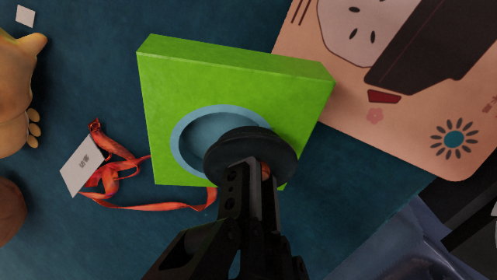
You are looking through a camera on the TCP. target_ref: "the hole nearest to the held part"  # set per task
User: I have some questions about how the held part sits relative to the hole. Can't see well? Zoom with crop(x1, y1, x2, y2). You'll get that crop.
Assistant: crop(90, 0, 370, 280)
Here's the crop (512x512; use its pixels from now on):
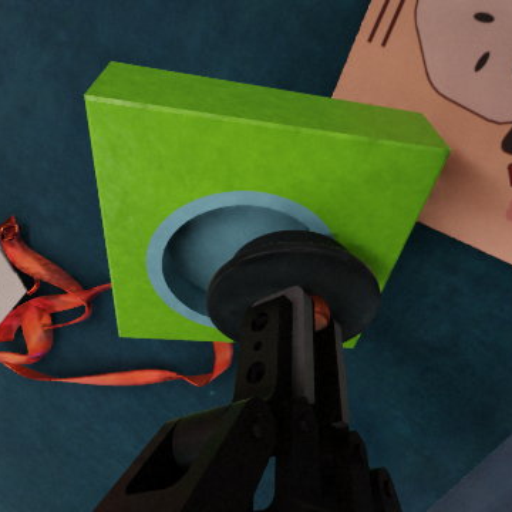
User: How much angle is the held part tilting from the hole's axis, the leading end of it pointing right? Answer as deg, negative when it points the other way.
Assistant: 3
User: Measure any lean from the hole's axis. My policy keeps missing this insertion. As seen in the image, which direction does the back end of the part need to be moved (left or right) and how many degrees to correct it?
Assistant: Right, 3 degrees
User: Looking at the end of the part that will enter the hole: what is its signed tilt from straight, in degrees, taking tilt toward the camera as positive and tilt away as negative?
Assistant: 4°
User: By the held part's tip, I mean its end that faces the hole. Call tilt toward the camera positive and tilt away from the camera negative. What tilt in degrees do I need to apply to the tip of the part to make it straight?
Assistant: -4°
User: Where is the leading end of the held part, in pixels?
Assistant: (292, 276)
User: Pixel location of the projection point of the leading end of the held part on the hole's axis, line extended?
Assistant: (245, 279)
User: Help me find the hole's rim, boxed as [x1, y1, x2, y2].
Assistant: [161, 205, 325, 323]
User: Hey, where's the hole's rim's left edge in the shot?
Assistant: (163, 276)
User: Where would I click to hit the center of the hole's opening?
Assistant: (245, 271)
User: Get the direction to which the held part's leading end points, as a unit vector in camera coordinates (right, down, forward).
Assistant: [-0.03, -0.72, 0.69]
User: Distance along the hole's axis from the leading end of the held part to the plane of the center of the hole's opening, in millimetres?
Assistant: 4.4 mm
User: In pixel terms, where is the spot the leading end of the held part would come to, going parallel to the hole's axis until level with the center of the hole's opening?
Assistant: (291, 268)
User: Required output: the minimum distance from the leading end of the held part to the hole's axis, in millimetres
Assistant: 17.9 mm
